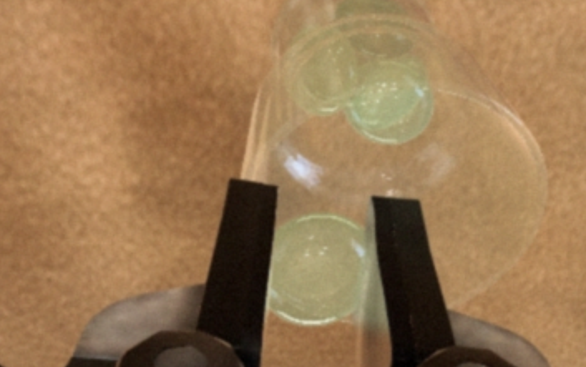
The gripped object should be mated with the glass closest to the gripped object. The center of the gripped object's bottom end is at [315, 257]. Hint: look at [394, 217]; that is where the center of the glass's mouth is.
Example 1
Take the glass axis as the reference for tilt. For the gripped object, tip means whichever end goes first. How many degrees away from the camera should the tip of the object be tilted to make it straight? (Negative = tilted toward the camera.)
-10.8°
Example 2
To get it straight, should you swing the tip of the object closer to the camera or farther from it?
closer
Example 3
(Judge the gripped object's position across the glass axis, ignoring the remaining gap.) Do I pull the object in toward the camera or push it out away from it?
Push it out away from the camera, 4.9 mm.
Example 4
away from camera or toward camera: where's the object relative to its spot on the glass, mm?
toward camera, 4.9 mm
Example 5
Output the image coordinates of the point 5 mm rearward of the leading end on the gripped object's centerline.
[317, 276]
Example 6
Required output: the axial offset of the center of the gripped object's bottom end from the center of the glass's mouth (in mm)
11.4
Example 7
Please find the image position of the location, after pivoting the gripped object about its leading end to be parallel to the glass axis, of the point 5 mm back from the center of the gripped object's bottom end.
[318, 281]
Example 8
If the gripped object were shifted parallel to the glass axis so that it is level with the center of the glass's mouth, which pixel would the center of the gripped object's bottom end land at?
[309, 209]
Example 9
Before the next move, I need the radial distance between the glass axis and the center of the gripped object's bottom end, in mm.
14.2
